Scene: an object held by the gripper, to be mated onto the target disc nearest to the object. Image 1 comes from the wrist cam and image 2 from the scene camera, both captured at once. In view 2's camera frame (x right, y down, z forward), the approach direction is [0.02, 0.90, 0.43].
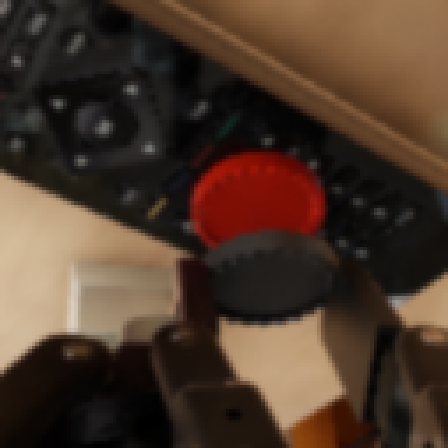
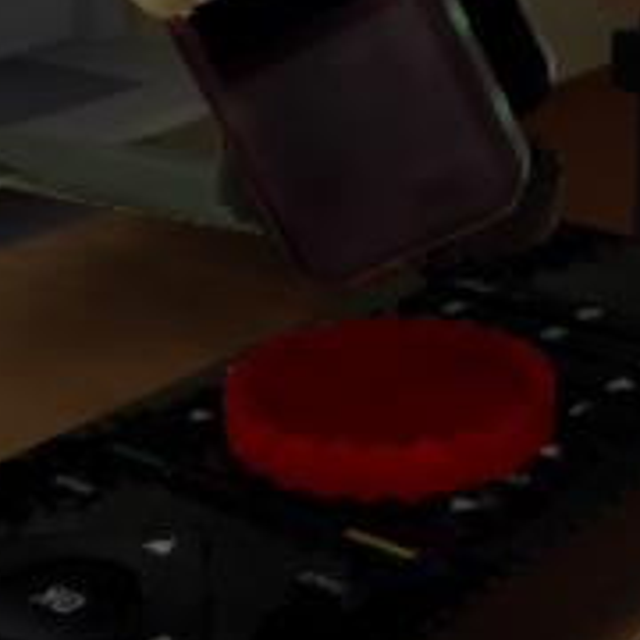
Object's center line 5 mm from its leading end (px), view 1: (267, 287)
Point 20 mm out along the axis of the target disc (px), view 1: (265, 277)
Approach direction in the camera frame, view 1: [0.02, -0.76, 0.64]
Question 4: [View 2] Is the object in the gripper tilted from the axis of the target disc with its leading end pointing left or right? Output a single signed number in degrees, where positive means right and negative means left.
-7
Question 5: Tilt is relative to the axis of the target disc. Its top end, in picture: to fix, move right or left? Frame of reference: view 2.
left
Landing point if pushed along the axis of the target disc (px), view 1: (259, 217)
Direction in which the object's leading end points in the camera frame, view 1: [0.01, -0.84, 0.55]
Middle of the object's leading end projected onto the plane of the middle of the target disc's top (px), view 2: (390, 371)
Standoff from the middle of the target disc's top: 17.2 mm
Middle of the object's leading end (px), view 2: (386, 207)
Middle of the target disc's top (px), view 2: (388, 372)
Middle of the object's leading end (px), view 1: (265, 269)
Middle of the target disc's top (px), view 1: (258, 217)
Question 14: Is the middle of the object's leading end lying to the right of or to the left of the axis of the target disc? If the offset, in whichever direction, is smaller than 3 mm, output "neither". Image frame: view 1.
neither
